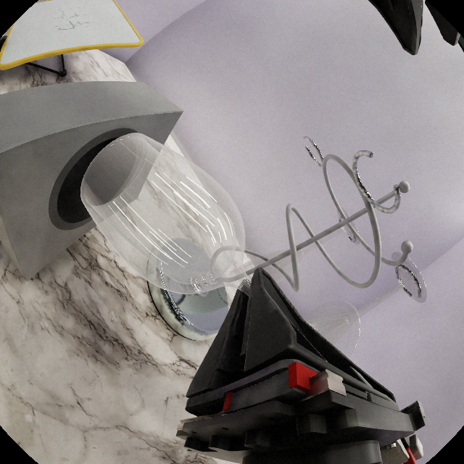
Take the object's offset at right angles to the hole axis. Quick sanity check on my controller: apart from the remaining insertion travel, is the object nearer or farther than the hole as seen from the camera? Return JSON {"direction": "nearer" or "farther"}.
{"direction": "nearer"}

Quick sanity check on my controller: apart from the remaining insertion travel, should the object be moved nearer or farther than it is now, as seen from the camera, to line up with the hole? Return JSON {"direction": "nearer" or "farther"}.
{"direction": "farther"}

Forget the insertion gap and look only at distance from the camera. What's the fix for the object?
Move it away from the camera.

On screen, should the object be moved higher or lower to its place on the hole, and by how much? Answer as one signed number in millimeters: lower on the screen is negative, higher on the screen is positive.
-12.9 mm

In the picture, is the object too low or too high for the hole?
It's too high in the picture.

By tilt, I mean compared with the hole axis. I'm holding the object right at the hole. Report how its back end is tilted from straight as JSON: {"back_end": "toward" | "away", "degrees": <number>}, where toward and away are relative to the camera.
{"back_end": "toward", "degrees": 3}

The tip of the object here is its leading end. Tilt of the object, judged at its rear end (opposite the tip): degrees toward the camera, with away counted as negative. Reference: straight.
3°
